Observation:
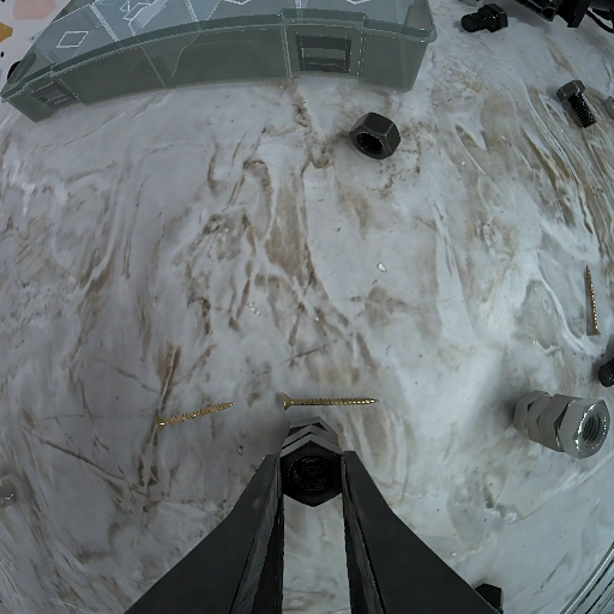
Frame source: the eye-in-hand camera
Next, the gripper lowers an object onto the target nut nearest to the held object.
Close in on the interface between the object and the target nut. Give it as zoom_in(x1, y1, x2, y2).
zoom_in(270, 360, 390, 480)
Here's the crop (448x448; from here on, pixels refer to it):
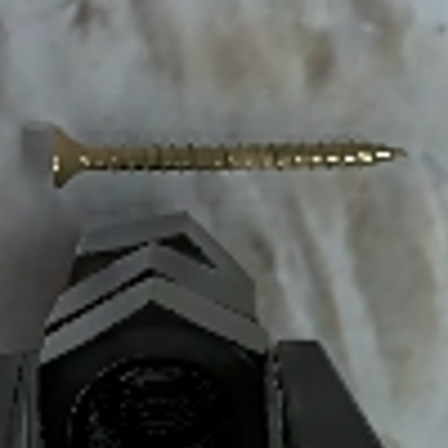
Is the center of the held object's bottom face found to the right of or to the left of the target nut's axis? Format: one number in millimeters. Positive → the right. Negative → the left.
0.7
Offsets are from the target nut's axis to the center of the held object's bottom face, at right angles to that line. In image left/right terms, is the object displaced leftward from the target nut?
No
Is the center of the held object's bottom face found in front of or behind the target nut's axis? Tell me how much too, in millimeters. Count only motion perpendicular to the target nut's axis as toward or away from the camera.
in front, 0.3 mm
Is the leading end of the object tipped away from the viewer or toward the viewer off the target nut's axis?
away
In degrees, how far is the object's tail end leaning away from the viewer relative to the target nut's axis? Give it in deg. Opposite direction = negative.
-4
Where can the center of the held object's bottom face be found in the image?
(160, 392)
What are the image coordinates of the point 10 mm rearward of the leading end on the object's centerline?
(158, 427)
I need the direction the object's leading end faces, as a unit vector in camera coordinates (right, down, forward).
[0.04, 0.17, 0.98]
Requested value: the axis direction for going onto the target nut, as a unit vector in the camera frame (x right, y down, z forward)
[0.05, 0.11, 0.99]
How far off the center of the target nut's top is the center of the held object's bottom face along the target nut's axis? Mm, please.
2.5 mm
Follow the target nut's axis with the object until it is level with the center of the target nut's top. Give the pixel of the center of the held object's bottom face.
(161, 382)
